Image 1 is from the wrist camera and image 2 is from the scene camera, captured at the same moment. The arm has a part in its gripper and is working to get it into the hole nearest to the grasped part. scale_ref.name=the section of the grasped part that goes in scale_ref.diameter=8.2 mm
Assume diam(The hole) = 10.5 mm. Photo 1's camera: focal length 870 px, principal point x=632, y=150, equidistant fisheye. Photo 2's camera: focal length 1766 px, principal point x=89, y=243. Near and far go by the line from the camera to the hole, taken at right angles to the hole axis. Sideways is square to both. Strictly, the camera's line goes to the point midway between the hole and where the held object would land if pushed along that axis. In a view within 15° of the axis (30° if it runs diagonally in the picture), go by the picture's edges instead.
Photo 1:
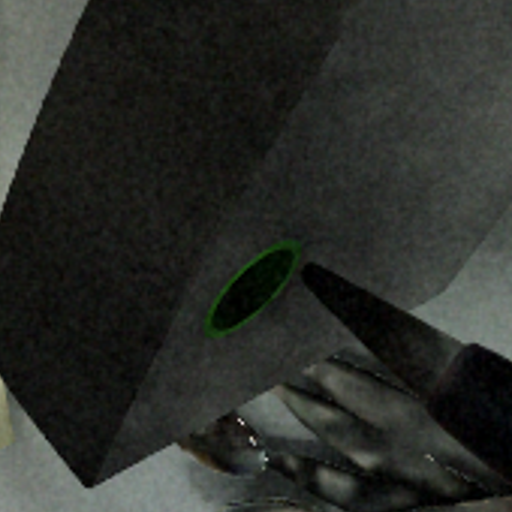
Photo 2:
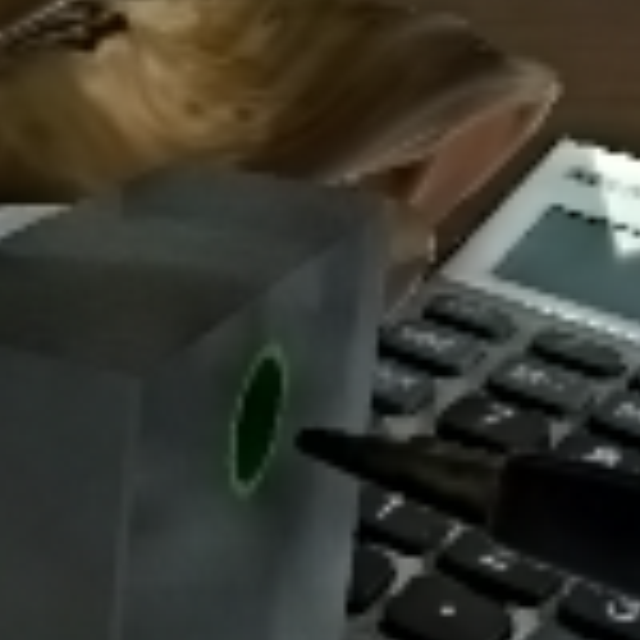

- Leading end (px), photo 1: x=303, y=267
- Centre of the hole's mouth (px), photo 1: x=253, y=290
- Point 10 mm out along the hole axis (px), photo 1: x=326, y=365
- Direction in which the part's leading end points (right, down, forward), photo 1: [-0.82, -0.56, 0.05]
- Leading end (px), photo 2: x=296, y=437
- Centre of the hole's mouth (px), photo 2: x=258, y=419
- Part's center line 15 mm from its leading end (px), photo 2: x=476, y=489
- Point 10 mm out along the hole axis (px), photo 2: x=378, y=447
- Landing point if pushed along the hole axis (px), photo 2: x=272, y=432
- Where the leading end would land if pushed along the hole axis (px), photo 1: x=288, y=252
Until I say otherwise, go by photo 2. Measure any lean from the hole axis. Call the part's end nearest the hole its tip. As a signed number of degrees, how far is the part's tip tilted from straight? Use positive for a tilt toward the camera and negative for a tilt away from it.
+7°
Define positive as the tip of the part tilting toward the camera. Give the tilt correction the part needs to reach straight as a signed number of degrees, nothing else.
-7
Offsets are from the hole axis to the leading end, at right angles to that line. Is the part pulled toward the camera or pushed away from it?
pushed
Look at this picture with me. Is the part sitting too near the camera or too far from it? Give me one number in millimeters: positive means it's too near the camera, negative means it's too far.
-4.8 mm
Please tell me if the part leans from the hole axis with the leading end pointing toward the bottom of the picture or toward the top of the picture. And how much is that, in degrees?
Up, 3°
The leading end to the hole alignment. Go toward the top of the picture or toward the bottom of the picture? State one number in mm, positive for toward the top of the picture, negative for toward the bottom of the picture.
0.7
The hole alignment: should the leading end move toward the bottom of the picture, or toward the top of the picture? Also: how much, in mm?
Up, 0.7 mm
